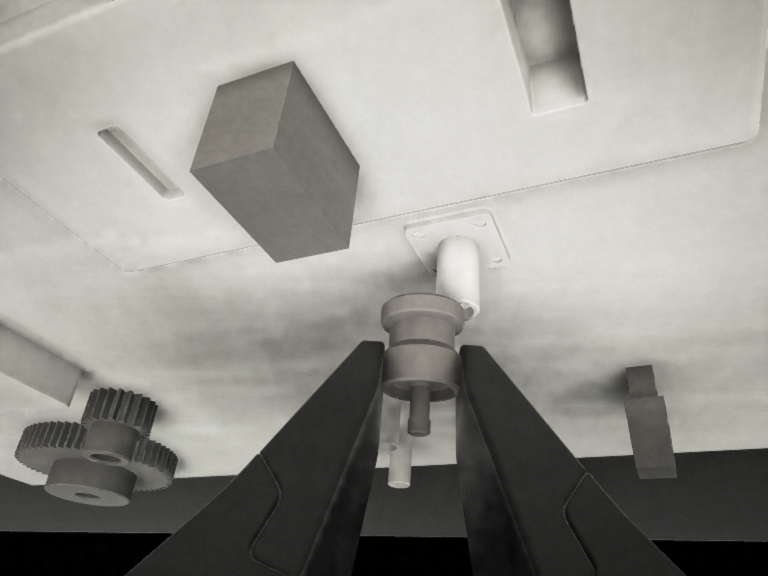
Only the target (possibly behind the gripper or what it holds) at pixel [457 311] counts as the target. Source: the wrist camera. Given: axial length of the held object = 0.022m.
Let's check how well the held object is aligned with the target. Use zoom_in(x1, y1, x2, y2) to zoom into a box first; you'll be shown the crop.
zoom_in(320, 180, 630, 490)
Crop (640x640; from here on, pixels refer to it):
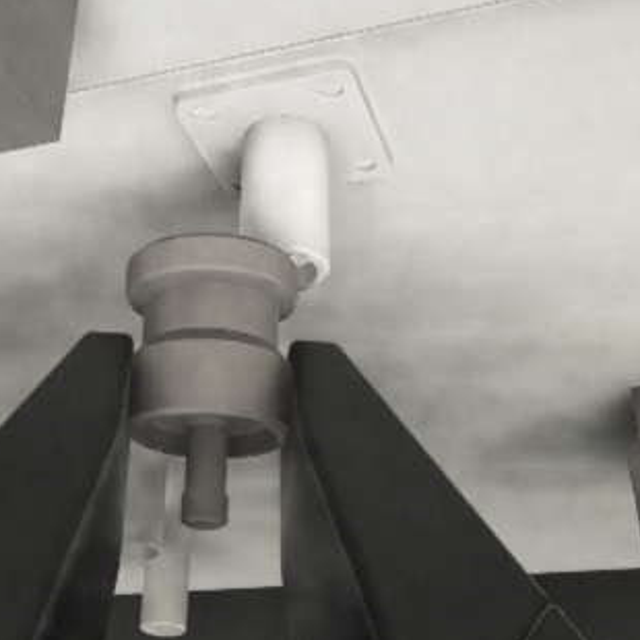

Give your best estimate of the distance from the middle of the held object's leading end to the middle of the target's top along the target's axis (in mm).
3.7

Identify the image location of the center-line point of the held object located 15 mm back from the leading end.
(206, 436)

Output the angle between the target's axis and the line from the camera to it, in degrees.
59

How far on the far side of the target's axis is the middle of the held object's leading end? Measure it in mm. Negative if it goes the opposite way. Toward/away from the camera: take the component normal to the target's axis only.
-6.5

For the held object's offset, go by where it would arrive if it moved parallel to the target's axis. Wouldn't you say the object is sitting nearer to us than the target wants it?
Yes

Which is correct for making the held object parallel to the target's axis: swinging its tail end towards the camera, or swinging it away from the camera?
towards

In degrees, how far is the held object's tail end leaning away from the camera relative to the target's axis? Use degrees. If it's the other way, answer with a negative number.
7

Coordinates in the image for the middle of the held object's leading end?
(212, 267)

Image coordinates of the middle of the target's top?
(283, 272)

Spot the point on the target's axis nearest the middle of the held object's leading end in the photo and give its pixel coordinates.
(283, 307)

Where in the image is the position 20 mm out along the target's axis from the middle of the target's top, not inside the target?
(280, 479)

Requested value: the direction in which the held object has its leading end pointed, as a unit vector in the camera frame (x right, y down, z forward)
[0.06, -0.90, 0.44]

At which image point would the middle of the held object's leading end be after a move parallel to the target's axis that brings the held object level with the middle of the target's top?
(214, 231)

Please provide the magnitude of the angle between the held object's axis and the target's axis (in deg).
7
